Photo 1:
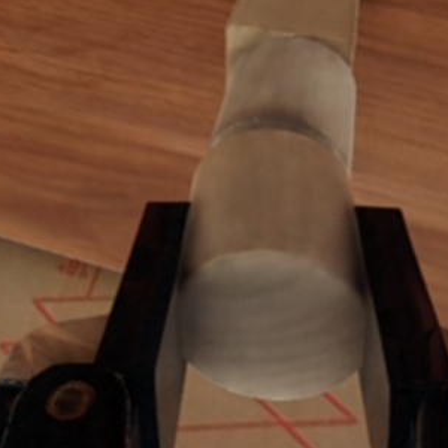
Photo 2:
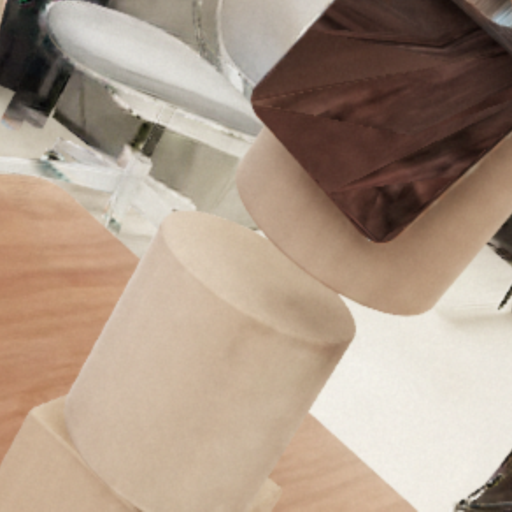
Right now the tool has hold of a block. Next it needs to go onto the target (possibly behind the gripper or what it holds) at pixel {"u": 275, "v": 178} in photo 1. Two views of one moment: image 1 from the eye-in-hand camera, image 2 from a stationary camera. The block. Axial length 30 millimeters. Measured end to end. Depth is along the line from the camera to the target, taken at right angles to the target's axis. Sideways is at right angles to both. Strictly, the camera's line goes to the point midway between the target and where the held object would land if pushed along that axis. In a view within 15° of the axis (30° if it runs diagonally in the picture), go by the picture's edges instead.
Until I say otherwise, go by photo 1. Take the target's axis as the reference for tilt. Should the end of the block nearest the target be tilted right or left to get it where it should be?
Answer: right
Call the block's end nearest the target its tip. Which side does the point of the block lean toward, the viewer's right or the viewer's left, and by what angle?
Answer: The viewer's left, 7.0°
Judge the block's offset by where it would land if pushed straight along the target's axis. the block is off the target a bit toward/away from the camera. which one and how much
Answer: toward, 5.7 mm
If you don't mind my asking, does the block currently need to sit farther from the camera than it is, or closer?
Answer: farther
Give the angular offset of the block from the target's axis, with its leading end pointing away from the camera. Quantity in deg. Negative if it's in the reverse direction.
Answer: 7.7
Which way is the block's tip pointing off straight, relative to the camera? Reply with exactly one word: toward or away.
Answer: away
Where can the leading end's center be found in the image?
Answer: (271, 194)
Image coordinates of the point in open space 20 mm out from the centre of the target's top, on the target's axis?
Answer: (258, 259)
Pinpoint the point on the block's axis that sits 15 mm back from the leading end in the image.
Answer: (271, 255)
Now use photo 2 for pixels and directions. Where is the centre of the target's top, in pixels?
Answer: (260, 270)
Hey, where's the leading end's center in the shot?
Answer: (334, 231)
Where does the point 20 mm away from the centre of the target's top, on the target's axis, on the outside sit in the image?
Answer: (338, 139)
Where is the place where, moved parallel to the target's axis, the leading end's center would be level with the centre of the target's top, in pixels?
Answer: (294, 297)
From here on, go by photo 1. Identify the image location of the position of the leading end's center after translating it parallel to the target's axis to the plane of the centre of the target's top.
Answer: (279, 156)
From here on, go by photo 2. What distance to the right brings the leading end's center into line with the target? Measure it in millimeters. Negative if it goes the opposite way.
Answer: -5.4
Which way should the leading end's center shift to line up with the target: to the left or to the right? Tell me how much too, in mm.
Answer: Left, 5.4 mm
